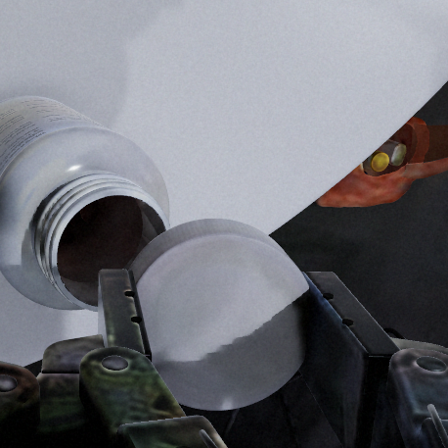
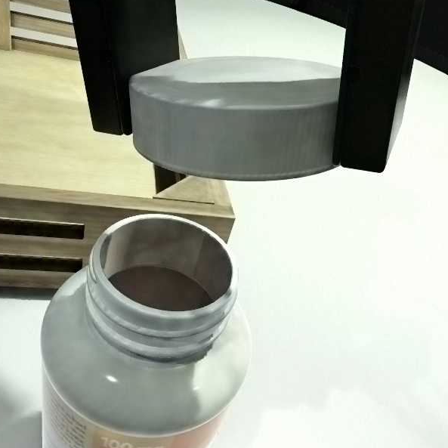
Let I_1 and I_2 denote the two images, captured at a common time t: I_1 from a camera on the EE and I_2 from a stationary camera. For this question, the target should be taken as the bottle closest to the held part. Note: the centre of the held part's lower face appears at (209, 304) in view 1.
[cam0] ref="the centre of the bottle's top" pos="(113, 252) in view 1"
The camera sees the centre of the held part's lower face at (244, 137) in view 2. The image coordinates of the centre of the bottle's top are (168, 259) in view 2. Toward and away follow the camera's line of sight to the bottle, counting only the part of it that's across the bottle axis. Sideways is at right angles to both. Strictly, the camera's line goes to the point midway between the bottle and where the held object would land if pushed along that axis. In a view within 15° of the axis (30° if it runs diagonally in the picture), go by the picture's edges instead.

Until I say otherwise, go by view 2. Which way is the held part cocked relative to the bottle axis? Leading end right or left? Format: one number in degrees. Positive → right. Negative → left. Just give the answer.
+14.5
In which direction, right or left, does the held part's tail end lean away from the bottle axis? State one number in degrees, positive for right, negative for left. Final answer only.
-14.5
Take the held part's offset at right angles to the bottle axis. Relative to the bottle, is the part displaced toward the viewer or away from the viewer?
Toward the viewer
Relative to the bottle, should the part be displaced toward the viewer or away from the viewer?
Away from the viewer
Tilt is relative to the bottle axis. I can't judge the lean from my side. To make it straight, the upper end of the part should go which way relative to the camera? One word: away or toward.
toward
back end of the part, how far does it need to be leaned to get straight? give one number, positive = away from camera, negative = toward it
-7.3°
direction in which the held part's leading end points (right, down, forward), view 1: [0.01, -0.21, 0.98]
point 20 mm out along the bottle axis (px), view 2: (185, 190)
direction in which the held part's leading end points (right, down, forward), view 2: [0.00, 0.86, 0.51]
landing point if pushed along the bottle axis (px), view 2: (201, 276)
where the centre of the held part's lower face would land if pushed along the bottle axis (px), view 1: (144, 248)
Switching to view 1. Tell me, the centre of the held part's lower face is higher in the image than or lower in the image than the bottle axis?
higher
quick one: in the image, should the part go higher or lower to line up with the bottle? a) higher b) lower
b
